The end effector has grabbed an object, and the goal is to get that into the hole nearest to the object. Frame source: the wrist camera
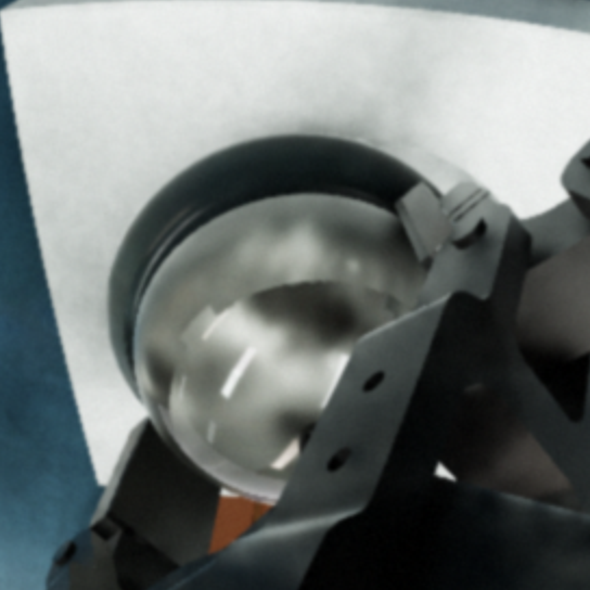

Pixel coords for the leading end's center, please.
(295, 314)
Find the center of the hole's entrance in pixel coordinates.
(351, 307)
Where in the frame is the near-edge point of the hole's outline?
(355, 138)
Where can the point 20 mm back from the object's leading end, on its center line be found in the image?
(305, 367)
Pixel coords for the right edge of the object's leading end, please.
(475, 304)
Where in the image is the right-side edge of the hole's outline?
(527, 309)
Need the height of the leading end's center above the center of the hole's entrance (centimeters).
0.80 cm
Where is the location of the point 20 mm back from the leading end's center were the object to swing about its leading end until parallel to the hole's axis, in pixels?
(292, 378)
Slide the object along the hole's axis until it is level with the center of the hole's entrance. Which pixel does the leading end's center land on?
(296, 292)
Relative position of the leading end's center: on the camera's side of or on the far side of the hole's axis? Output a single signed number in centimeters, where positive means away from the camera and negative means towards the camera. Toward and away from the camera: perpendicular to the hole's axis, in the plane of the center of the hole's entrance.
-0.41
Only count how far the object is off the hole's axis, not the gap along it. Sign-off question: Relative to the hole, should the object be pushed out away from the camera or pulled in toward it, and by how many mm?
Out away from the camera, 4.1 mm
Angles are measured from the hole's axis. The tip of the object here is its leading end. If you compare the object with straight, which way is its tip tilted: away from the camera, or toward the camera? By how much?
Away from the camera, 8 degrees
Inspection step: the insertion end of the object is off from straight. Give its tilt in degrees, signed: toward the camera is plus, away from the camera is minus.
-8°
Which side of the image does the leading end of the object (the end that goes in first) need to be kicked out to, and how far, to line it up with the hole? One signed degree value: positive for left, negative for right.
-7°
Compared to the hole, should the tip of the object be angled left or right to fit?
Right.
